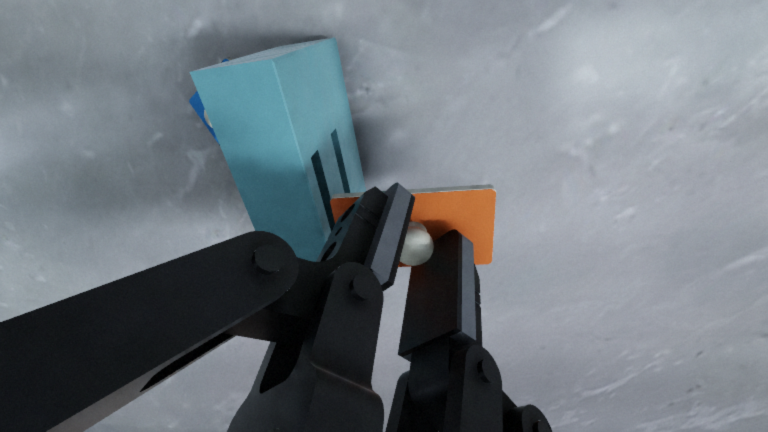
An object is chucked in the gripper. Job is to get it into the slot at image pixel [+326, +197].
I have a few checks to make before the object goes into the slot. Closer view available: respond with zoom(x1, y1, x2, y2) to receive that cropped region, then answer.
zoom(220, 120, 530, 430)
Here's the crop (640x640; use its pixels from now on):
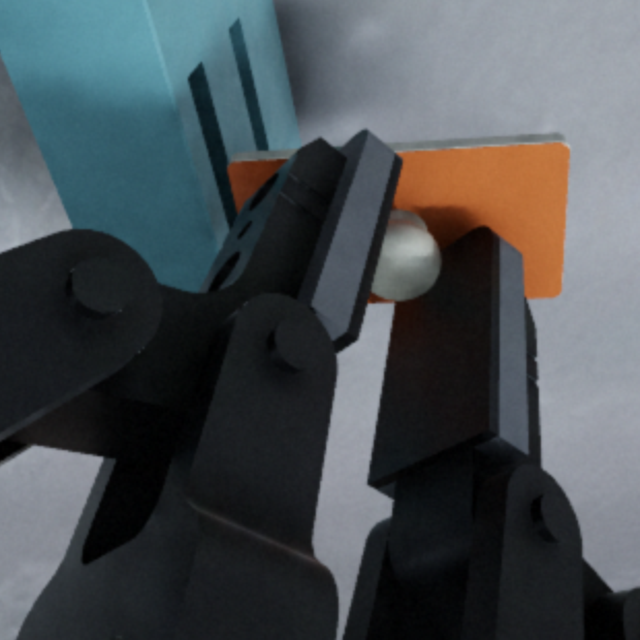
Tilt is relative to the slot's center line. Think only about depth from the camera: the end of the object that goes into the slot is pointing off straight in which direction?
Toward the camera
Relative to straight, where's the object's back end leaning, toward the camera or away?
It's leaning away from the camera.
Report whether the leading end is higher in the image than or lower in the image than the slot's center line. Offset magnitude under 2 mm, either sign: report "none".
lower
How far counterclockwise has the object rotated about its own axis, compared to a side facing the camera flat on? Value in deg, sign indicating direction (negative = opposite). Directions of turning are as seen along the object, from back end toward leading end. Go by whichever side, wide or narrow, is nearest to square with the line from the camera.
34
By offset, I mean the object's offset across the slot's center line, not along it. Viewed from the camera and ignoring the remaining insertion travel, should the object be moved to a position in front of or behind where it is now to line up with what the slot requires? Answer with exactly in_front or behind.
behind
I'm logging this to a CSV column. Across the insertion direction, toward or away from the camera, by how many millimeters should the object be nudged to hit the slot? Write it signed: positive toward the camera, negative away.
-3.4
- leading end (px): x=244, y=233
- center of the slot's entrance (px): x=219, y=159
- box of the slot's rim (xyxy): [187, 60, 245, 250]
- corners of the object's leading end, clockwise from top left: x=229, y=152, x=261, y=295, x=258, y=307, x=224, y=162
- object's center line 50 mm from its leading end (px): x=544, y=220
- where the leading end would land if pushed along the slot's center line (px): x=215, y=235
